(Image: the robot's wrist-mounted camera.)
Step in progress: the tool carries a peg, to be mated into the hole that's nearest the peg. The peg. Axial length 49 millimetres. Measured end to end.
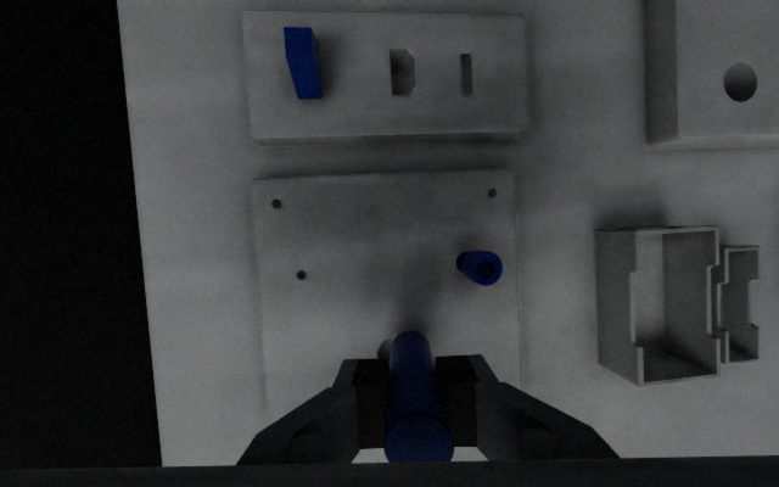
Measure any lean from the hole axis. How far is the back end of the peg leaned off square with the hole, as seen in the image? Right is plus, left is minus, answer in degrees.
-7.4°
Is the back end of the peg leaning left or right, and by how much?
Left, 7.4°
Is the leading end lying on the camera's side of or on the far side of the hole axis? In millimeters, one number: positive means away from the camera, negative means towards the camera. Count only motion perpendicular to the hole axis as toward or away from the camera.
-2.6
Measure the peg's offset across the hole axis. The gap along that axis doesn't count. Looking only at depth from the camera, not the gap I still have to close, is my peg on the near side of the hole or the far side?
It's on the near side.
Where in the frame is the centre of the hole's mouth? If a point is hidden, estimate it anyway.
(397, 355)
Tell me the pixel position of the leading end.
(410, 349)
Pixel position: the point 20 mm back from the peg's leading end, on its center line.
(412, 375)
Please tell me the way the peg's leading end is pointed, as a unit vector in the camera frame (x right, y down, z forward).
[0.04, -0.05, 1.00]
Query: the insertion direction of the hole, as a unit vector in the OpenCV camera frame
[-0.09, -0.03, 1.00]
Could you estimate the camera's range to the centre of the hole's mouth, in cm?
12.1 cm
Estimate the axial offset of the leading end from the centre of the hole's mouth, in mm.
3.8
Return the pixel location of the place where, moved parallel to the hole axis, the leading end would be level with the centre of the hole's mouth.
(408, 345)
